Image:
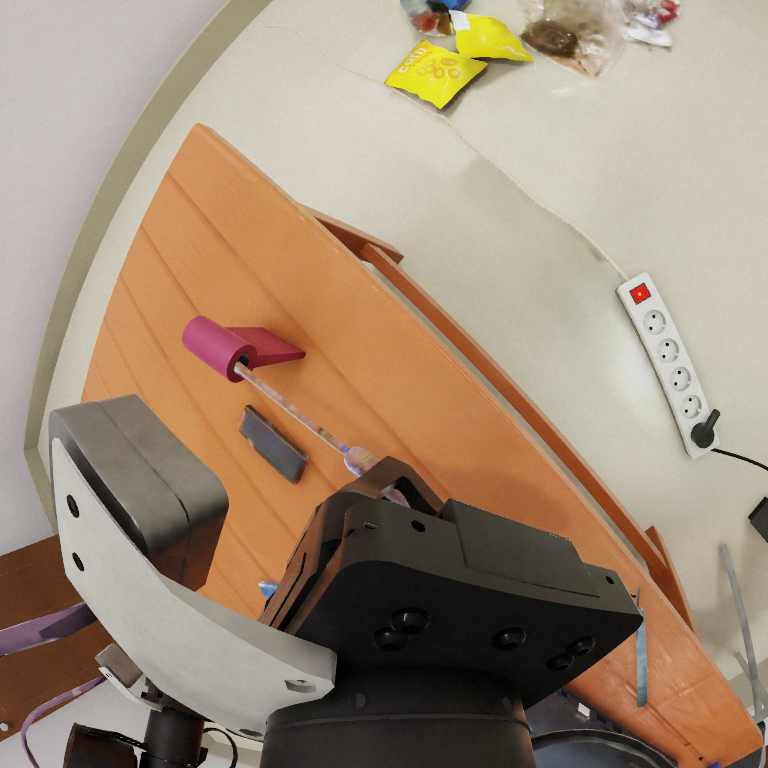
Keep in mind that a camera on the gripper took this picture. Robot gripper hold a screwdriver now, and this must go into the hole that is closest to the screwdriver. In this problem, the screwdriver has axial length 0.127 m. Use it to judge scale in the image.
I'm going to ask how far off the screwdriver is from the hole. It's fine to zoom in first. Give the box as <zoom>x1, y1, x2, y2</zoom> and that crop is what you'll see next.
<zoom>190, 320, 290, 420</zoom>
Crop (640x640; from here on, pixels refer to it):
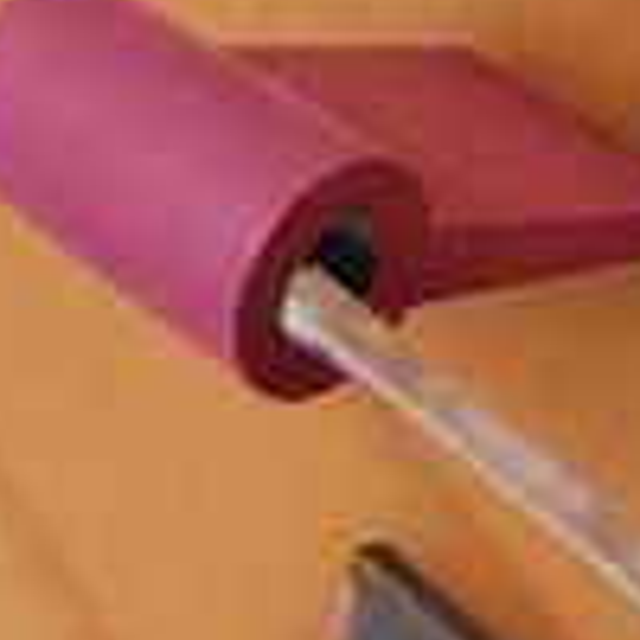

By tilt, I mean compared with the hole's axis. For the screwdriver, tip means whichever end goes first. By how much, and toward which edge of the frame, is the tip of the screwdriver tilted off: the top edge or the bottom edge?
4° toward the top edge

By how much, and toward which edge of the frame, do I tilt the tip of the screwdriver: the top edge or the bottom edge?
4° toward the bottom edge

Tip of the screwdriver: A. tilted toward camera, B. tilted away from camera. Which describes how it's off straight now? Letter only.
A

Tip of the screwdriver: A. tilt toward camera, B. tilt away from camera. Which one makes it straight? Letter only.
B

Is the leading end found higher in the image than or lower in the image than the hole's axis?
Lower

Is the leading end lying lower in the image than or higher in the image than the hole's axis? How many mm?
2 mm lower

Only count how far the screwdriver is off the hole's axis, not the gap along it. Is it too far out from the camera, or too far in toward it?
Too far in toward the camera, 5 mm.

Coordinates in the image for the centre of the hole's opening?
[335, 282]

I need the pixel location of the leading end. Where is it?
[294, 292]

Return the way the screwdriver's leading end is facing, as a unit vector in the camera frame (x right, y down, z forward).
[-0.80, -0.53, 0.28]

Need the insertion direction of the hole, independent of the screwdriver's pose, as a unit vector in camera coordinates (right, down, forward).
[-0.83, -0.46, 0.31]

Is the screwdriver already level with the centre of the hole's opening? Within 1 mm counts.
Yes

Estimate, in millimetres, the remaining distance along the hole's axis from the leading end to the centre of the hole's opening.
1 mm

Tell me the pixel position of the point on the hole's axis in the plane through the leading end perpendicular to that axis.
[341, 286]

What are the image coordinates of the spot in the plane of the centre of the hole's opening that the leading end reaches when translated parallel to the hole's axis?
[288, 288]
